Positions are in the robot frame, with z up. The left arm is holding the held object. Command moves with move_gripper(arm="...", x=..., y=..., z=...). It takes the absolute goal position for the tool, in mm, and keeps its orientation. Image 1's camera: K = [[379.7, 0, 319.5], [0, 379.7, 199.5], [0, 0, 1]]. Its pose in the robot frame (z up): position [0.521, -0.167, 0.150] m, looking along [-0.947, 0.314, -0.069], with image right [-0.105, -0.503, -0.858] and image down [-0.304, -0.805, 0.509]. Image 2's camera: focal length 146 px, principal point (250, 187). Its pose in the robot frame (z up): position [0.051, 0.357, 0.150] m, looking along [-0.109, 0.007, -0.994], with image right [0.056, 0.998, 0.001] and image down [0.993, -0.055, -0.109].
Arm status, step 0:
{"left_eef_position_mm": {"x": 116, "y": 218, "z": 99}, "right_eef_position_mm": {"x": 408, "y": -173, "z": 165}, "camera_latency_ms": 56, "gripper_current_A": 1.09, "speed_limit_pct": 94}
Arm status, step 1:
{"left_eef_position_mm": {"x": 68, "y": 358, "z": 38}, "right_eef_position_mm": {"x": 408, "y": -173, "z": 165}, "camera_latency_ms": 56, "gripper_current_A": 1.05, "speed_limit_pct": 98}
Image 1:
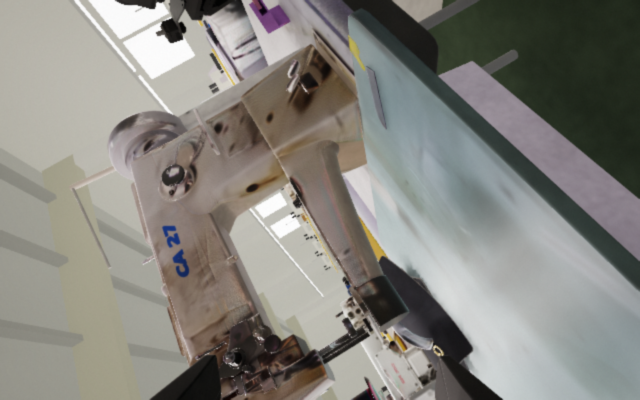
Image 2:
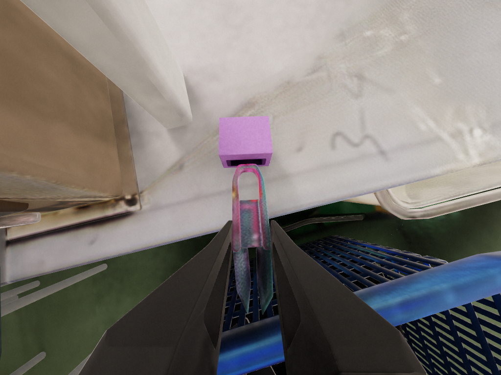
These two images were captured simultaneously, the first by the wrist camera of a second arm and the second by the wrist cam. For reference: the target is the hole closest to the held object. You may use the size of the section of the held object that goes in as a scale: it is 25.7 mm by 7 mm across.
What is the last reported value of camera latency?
56 ms
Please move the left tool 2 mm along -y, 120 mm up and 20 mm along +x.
move_gripper(arm="left", x=88, y=356, z=158)
